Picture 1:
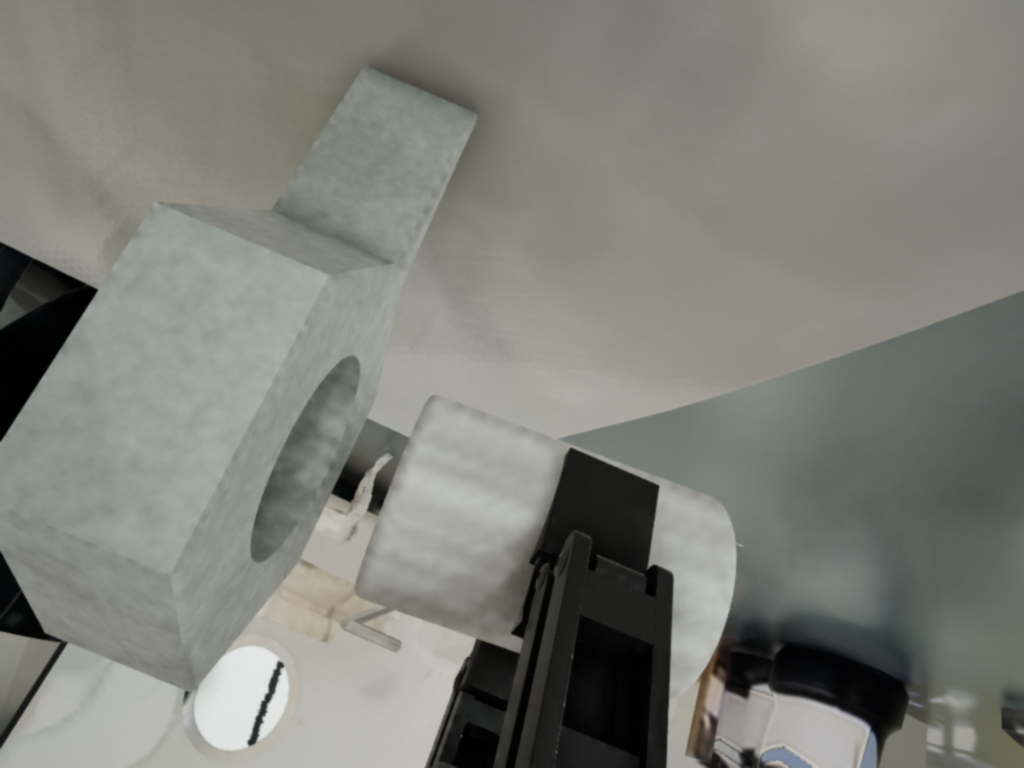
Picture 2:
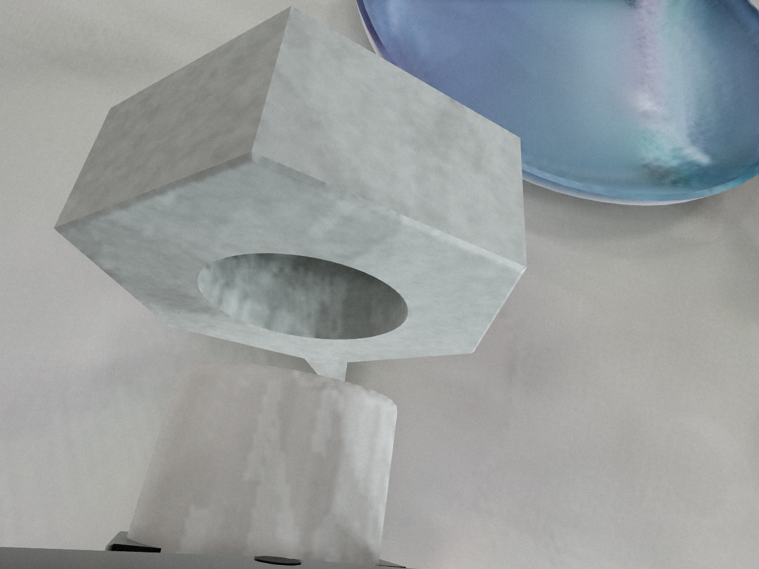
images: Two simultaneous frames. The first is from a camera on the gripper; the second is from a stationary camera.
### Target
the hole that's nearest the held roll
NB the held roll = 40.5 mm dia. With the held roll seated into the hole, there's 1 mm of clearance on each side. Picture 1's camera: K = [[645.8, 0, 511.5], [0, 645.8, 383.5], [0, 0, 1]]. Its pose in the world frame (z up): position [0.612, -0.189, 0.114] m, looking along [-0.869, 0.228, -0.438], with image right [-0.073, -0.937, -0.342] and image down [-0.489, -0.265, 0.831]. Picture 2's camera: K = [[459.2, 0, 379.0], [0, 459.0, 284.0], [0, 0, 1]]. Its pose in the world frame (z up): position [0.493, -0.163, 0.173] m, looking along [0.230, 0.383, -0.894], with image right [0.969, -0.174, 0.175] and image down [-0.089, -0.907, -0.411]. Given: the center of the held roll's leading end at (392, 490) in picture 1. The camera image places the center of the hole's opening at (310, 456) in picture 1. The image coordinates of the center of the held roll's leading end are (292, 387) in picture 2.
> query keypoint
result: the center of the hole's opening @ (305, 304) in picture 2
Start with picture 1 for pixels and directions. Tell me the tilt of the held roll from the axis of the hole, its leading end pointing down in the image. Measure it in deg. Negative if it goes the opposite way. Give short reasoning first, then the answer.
Leading end at (392, 490)
50 mm back along its center line: (631, 576)
If it were straight, that would be at (631, 589)
The difference has a component of 12.4 px up in the image
At about 5.22 px/mm, that's 12.4 / 5.22 = 2.4 mm
Its rear end leans asin(2.4 / 50) = 3° that way, so its leading end points down in the image
Answer: 3

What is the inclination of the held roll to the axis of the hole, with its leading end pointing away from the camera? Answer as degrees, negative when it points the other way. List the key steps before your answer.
If it were straight, the held roll would be seen about 85° from end-on
It's seen about 88° from end-on
Its rear end leans 88 - 85 = 3° away from the camera, so its leading end points toward the camera
Answer: -3
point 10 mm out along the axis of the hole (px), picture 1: (358, 476)
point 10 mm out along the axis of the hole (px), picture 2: (296, 351)
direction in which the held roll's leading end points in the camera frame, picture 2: [0.14, -0.91, 0.38]
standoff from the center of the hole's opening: 17.1 mm
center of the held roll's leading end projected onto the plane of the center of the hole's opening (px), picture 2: (306, 305)
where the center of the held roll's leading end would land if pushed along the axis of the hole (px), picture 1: (310, 456)
